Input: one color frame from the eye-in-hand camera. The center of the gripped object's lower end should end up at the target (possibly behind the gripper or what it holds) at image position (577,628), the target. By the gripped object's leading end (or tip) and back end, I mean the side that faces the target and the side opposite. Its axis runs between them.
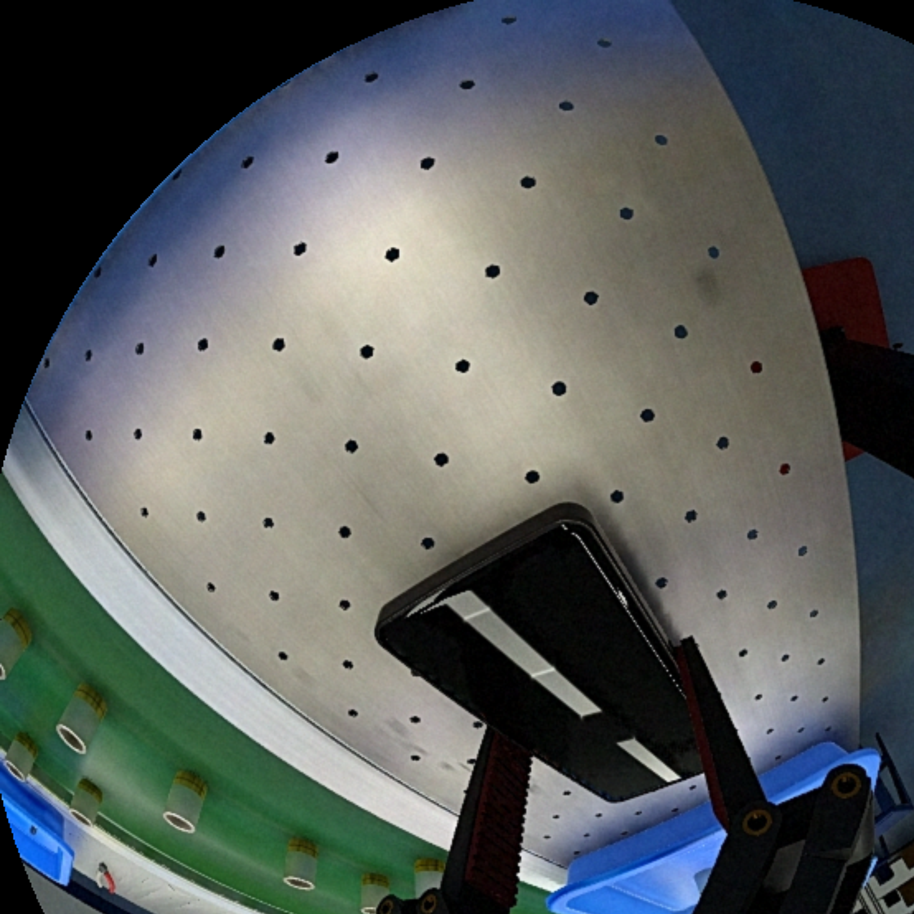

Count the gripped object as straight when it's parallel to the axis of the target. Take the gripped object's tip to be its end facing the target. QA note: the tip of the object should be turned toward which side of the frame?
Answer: Left

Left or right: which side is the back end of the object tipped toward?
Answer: Left

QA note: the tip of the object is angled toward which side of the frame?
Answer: Right

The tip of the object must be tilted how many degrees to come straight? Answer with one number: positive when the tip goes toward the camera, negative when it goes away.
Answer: -7°

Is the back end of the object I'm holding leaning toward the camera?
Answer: No.

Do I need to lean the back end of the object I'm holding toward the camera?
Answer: Yes.

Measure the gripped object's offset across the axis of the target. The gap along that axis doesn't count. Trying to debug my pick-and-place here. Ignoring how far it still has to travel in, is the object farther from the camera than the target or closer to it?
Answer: Farther

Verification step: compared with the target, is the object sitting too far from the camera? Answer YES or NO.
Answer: YES
